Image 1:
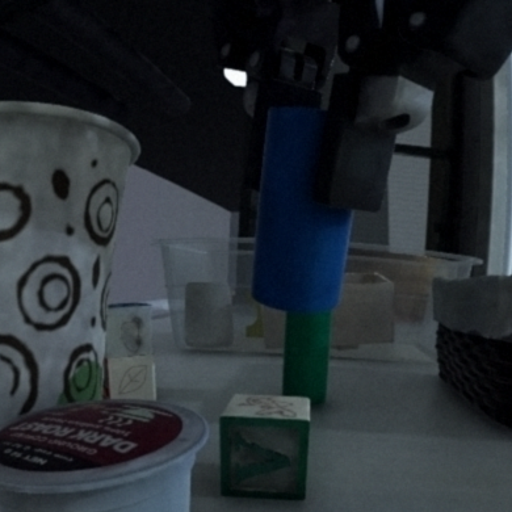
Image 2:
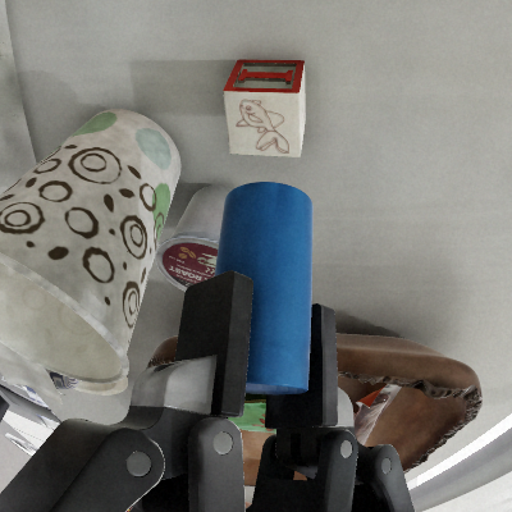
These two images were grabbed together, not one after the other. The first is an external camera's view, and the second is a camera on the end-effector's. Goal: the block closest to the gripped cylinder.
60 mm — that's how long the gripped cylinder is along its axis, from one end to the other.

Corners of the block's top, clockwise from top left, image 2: [222, 91], [300, 92], [300, 157], [229, 154]
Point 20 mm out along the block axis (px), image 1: [270, 350]
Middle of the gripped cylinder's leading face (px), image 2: [268, 204]

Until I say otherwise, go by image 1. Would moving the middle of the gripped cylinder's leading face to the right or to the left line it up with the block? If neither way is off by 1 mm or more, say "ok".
Left

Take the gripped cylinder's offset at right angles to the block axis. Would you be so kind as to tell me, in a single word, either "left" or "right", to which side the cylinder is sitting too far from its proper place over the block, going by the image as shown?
right

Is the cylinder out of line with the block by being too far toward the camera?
Yes

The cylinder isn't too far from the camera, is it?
No, it isn't.
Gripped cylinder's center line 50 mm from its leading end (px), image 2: [255, 355]

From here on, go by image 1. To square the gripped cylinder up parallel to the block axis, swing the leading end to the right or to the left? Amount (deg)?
Right, 3 degrees
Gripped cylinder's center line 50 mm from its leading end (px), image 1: [313, 144]
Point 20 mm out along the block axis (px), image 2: [254, 155]
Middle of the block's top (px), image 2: [262, 125]
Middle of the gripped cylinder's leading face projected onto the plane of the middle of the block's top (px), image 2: [282, 138]
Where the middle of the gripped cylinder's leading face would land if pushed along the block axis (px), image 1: [289, 411]

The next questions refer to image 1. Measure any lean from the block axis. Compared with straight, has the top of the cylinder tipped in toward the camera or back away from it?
It has tipped 17 degrees in toward the camera.
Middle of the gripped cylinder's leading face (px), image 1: [294, 297]
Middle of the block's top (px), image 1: [268, 405]

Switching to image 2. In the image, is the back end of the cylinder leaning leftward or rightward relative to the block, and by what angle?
Rightward, 7°

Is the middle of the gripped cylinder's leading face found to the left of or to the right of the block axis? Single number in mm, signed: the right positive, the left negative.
8.9

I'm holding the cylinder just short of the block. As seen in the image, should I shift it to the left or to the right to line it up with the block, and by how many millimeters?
To the left, 8.9 mm
